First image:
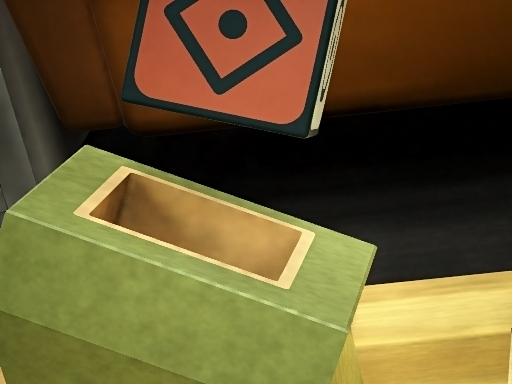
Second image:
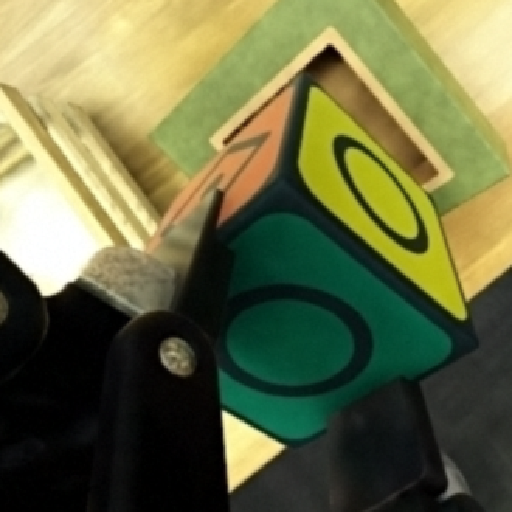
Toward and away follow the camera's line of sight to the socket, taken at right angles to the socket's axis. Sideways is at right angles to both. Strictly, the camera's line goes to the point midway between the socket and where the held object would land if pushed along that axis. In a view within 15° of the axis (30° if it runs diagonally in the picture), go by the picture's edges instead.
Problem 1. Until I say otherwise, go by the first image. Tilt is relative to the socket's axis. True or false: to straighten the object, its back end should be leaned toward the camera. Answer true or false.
true

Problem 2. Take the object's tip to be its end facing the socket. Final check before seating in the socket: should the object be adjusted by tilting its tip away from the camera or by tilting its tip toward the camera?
It should be adjusted by tilting its tip 12° away from the camera.

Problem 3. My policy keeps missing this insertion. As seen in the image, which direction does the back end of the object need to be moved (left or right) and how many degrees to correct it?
Right, 7 degrees

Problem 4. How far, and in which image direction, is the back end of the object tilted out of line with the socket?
7° to the left

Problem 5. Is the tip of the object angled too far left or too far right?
Too far right

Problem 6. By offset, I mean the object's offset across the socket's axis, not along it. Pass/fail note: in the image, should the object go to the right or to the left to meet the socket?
To the right
